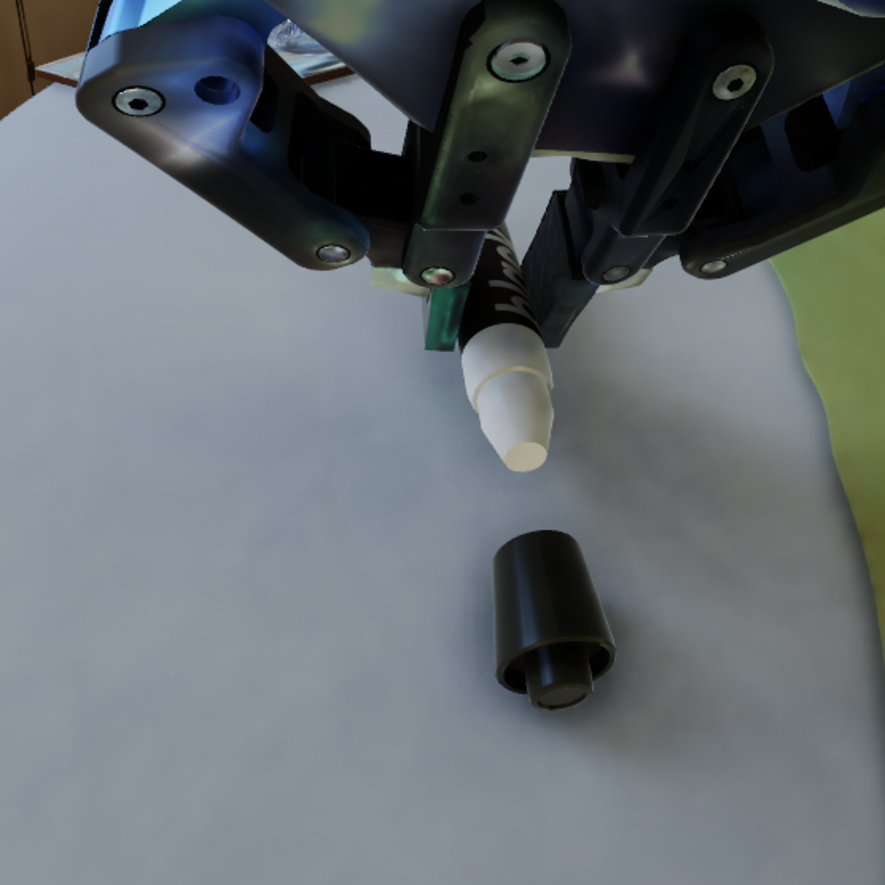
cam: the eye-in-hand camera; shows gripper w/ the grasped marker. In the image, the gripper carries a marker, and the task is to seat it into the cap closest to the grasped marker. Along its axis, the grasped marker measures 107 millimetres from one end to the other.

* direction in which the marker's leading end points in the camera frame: [-0.03, 0.69, -0.73]
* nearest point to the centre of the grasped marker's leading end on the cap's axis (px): (522, 491)
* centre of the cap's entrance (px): (536, 557)
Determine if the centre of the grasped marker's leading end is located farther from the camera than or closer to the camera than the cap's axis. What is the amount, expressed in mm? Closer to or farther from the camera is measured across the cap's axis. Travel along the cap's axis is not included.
9.1 mm closer
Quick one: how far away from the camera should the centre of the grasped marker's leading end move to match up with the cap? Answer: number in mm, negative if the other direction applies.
9.1
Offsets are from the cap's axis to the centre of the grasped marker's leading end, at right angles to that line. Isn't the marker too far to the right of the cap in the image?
Yes
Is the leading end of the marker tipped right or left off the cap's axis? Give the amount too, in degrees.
1° left
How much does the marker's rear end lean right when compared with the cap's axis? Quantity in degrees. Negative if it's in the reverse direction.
1
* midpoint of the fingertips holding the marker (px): (487, 309)
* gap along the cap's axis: 15.9 mm
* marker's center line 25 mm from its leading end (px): (506, 368)
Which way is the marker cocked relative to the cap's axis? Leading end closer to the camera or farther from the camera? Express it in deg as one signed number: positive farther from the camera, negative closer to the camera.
2
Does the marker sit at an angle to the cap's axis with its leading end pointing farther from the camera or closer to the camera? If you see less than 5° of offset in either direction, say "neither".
neither
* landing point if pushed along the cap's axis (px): (541, 525)
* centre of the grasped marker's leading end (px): (525, 457)
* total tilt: 2°
